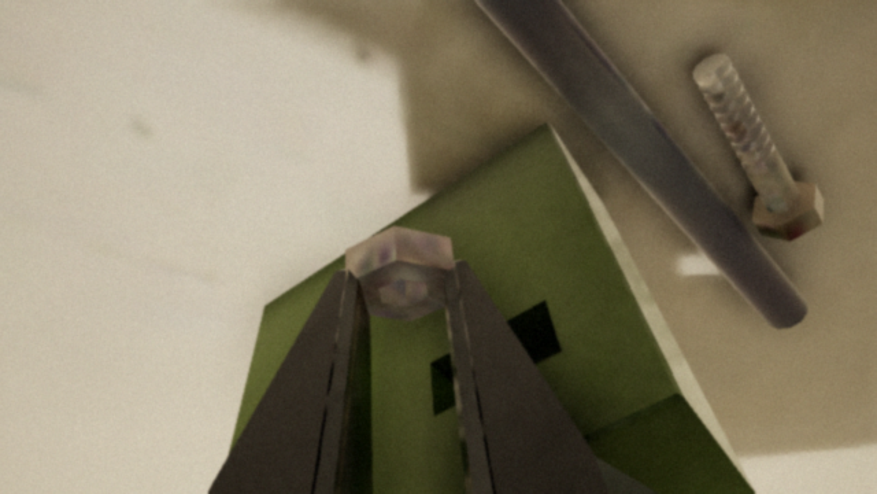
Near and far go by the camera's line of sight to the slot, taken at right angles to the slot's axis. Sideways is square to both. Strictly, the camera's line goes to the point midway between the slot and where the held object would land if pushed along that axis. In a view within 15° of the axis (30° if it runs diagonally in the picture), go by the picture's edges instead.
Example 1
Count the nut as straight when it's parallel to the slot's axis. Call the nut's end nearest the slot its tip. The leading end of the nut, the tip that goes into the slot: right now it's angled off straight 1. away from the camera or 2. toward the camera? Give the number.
1

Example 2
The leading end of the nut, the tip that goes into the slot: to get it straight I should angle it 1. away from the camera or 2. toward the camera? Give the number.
2

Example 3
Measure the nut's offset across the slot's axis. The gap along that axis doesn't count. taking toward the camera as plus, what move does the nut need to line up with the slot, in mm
+2.8 mm

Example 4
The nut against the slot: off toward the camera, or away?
away

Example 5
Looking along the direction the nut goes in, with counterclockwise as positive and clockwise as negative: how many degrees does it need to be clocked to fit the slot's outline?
10°
